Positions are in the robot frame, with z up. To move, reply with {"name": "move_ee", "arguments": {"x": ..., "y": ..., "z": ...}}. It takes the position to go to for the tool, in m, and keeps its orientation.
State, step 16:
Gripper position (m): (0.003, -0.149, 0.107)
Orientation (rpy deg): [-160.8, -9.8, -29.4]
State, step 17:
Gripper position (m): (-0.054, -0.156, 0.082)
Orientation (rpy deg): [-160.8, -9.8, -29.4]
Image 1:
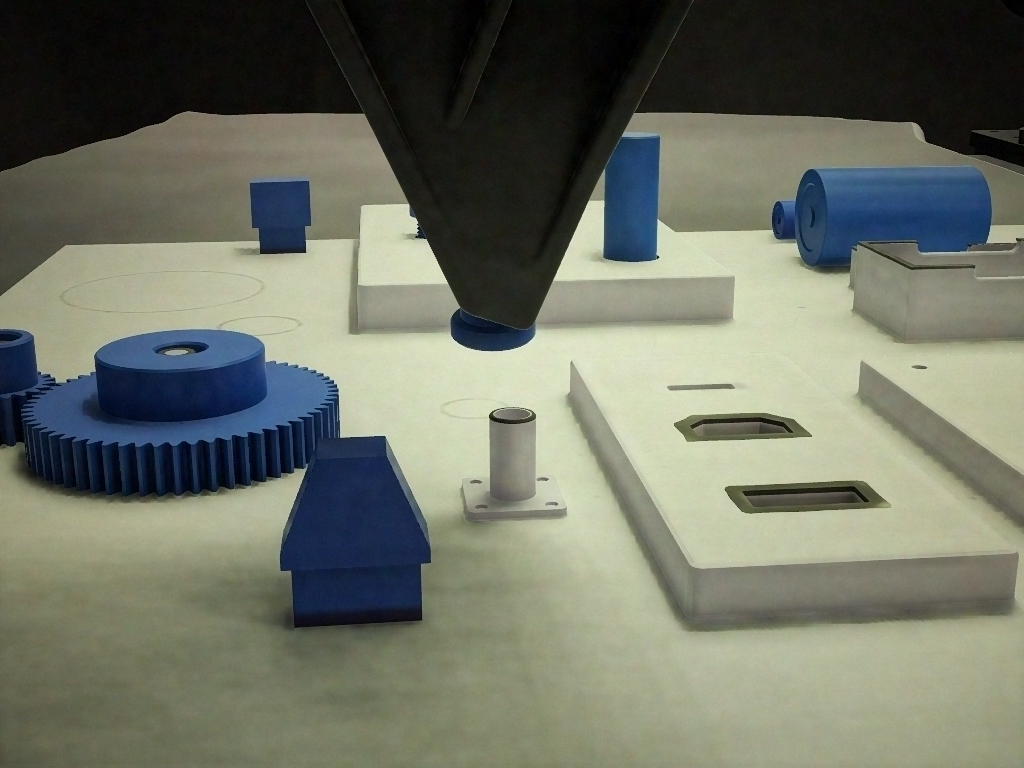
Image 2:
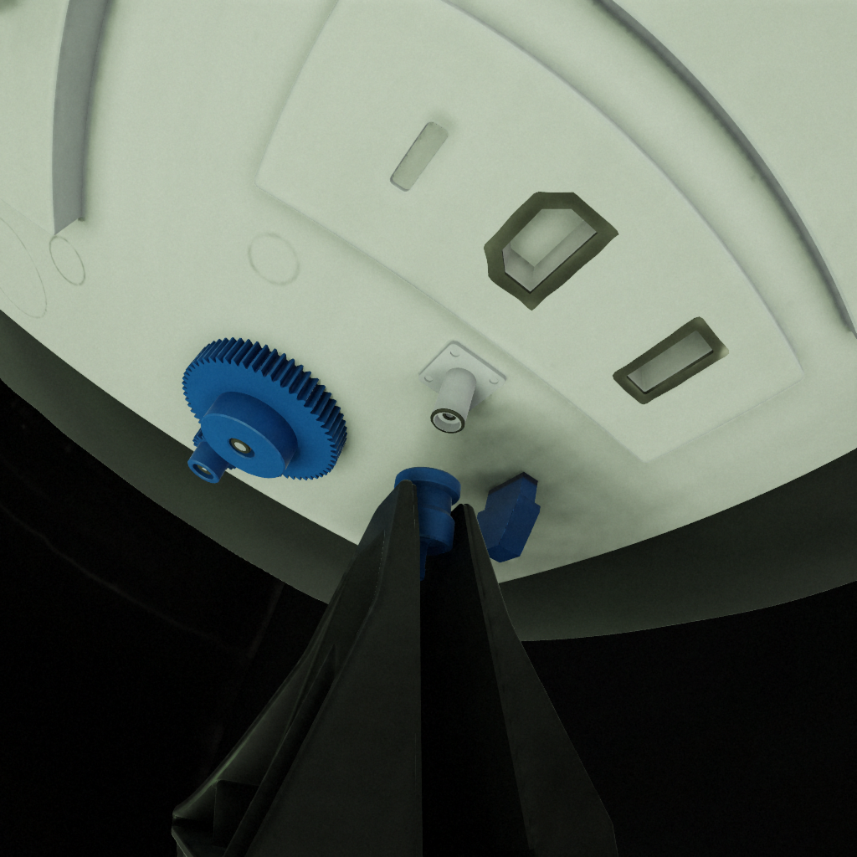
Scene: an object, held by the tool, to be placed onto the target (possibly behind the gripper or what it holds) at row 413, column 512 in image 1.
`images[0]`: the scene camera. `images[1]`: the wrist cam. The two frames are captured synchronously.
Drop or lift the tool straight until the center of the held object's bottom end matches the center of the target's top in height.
{"name": "move_ee", "arguments": {"x": -0.054, "y": -0.156, "z": 0.067}}

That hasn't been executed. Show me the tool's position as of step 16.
(0.003, -0.149, 0.107)

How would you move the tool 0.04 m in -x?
{"name": "move_ee", "arguments": {"x": -0.094, "y": -0.156, "z": 0.082}}
